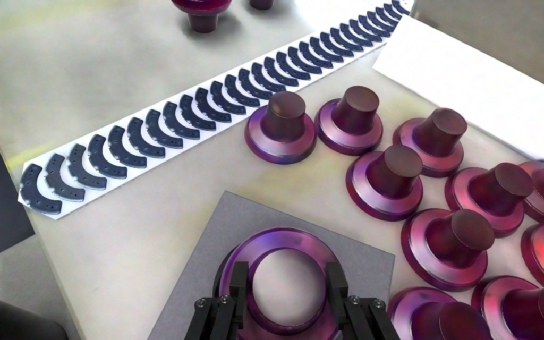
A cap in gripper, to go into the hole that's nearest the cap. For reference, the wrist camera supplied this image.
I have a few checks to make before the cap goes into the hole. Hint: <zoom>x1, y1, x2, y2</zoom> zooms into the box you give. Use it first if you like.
<zoom>170, 120, 390, 340</zoom>
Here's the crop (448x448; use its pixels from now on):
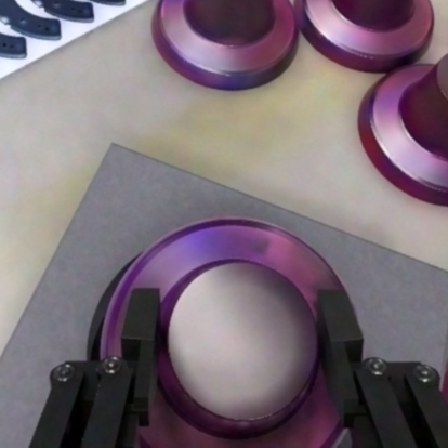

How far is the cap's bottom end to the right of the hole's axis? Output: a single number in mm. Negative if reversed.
4.1

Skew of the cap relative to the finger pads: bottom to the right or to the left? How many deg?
0°

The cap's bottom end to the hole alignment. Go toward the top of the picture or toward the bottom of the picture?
Up

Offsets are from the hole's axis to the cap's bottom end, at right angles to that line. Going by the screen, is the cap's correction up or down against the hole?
The correction is up on the screen.

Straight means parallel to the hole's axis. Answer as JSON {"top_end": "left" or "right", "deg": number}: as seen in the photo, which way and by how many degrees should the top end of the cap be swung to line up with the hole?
{"top_end": "right", "deg": 6}

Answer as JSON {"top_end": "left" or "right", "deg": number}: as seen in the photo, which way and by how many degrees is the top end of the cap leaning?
{"top_end": "left", "deg": 6}

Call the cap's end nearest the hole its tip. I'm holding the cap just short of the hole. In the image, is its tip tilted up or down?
Up

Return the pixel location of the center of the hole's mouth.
(211, 349)

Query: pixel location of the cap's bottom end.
(232, 347)

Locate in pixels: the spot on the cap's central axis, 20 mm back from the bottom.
(236, 343)

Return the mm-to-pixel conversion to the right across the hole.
3.0

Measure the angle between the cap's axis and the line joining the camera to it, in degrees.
4

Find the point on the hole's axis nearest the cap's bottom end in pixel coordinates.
(218, 334)
